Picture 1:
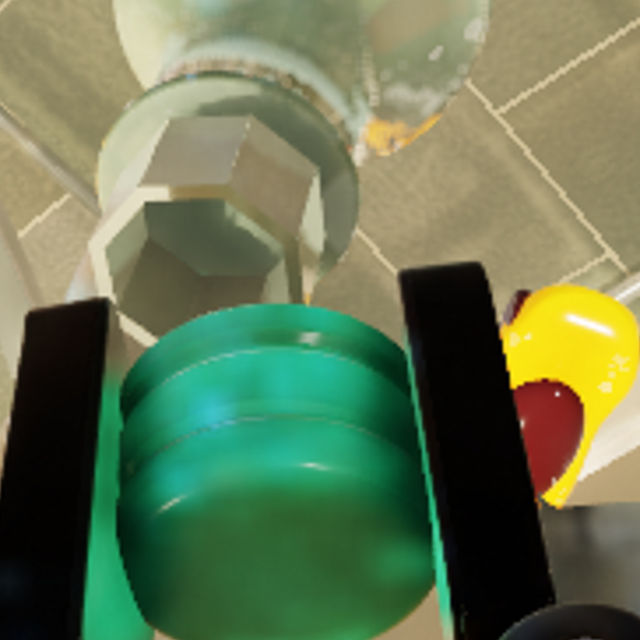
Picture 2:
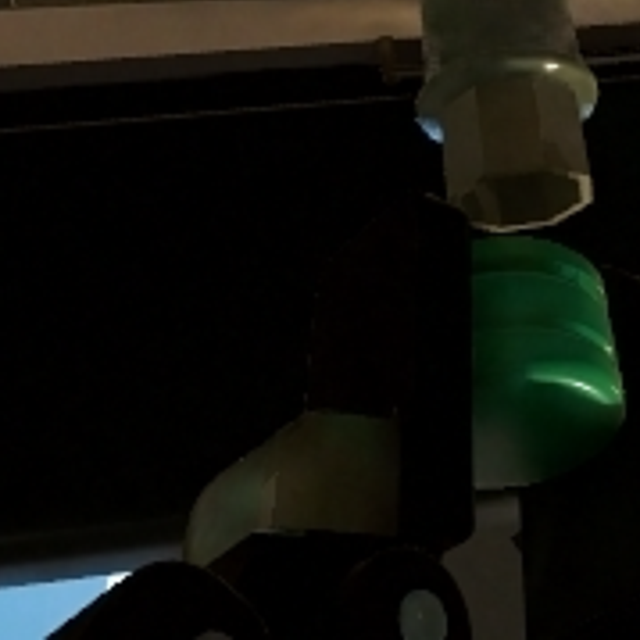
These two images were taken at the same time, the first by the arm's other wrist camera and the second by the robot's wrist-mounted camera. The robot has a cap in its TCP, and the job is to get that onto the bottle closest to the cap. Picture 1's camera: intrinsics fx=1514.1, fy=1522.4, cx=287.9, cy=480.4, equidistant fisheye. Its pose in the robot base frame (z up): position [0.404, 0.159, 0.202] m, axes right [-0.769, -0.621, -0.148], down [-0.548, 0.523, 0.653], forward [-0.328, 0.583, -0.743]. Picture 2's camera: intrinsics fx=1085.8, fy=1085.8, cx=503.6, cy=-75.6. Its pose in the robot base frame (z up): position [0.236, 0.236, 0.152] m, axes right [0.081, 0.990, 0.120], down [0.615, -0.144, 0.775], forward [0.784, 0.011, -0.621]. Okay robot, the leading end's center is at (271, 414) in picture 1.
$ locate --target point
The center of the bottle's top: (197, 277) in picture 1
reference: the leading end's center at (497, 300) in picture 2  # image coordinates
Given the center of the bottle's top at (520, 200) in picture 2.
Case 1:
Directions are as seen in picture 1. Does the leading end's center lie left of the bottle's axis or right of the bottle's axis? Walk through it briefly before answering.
Leading end at (271, 414), bottle at (197, 277)
Gap along the axis ≈ 16.2 mm
Pushed straight on, it lands at (299, 303)
Its miss has a component of 105.2 px right
Scale that way ≈ 10.99 px/mm
Offset = 105.2 / 10.99 = 9.6 mm
So: Right

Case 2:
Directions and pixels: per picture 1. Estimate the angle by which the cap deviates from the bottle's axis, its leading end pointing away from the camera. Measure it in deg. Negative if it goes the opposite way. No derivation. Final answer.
-6

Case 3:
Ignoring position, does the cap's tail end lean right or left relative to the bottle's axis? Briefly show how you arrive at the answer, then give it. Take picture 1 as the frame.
Leading end at (271, 414)
10 mm back along its center line: (275, 508)
If it were straight, that would be at (251, 494)
The difference has a component of 27.9 px right
At about 12.79 px/mm, that's 27.9 / 12.79 = 2.2 mm
Its tail end leans asin(2.2 / 10) = 13° that way, so its leading end points left
So: Right

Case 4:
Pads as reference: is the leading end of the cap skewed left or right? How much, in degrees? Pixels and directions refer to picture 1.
0 deg

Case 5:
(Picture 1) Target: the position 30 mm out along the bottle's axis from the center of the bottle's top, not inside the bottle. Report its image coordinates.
(121, 496)

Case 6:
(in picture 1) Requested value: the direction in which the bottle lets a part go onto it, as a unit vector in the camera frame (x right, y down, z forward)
[0.15, -0.65, 0.74]

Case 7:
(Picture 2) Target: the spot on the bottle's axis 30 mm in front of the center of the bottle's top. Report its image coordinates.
(553, 434)

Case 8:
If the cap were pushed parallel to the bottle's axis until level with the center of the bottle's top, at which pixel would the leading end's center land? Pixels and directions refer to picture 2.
(483, 178)

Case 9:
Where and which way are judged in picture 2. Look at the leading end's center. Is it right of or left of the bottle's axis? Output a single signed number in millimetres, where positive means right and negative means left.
-4.6
